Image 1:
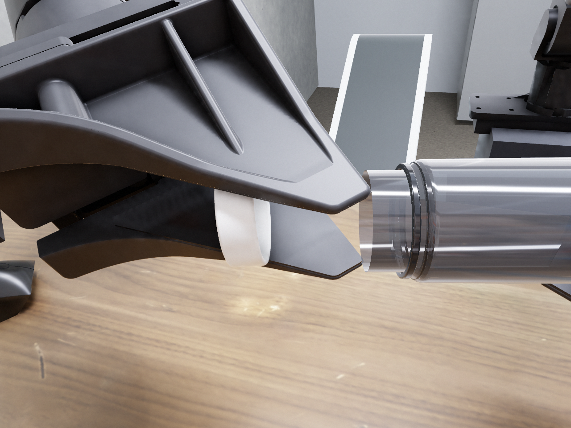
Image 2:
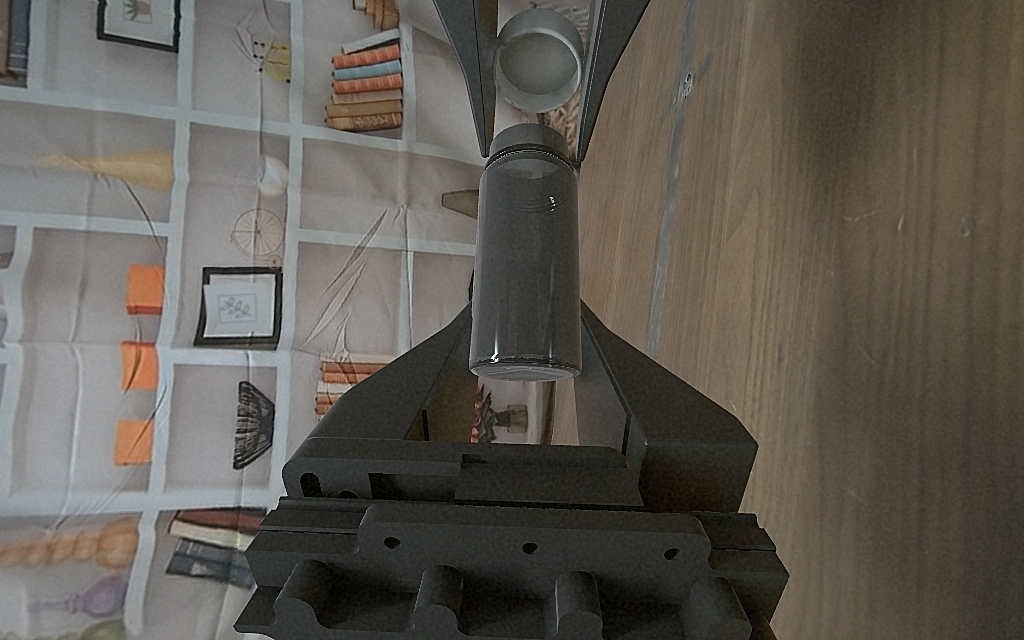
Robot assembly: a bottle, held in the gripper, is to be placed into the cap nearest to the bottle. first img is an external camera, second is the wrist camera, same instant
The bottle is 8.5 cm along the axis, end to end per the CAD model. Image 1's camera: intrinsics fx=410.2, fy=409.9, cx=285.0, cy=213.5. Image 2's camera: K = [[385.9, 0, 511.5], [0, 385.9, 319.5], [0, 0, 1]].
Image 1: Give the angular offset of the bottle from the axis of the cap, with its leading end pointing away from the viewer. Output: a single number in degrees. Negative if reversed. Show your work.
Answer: If it were straight, the bottle would be seen about 96° from end-on
It's seen about 98° from end-on
Its rear end leans 98 - 96 = 2° away from the viewer, so its leading end points toward the viewer
Answer: -2
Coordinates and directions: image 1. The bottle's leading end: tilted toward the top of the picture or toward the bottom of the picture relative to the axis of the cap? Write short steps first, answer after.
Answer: Leading end at x=365, y=221
50 mm back along its center line: x=538, y=220
If it were straight, that would be at x=541, y=207
The difference has a component of 12.8 px toward the bottom of the picture
At about 3.46 px/mm, that's 12.8 / 3.46 = 3.7 mm
Its rear end leans asin(3.7 / 50) = 4° that way, so its leading end points toward the top of the picture
Answer: Up
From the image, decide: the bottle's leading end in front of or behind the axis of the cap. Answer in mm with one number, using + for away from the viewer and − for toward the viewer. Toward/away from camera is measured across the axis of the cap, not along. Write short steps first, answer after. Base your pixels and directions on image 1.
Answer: Image 1: leading end at x=365, y=221, cap at x=262, y=208
Image 2: leading end at x=528, y=153, cap at x=536, y=75
Let g be the gap along the axis, d the offset away from image 1's camera, and s the offset downward in image 1
s ≈ 6.2 mm
In image 1 it looks 29.9 mm out along the axis: 0.99 g + 0.14 d = 29.9
In image 2 it looks 0.3 mm across the axis (right is positive): 0.76 d + 0.64 s = 0.3
Solving: g = 30.9 mm, d = -4.8 mm
Answer: -4.8
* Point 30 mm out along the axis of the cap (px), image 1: x=358, y=201
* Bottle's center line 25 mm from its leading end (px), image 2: x=527, y=210
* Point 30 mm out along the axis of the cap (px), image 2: x=530, y=135
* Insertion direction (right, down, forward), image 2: [0.10, -0.94, 0.33]
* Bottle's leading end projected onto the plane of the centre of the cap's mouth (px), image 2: x=535, y=93
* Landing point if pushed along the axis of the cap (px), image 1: x=262, y=228
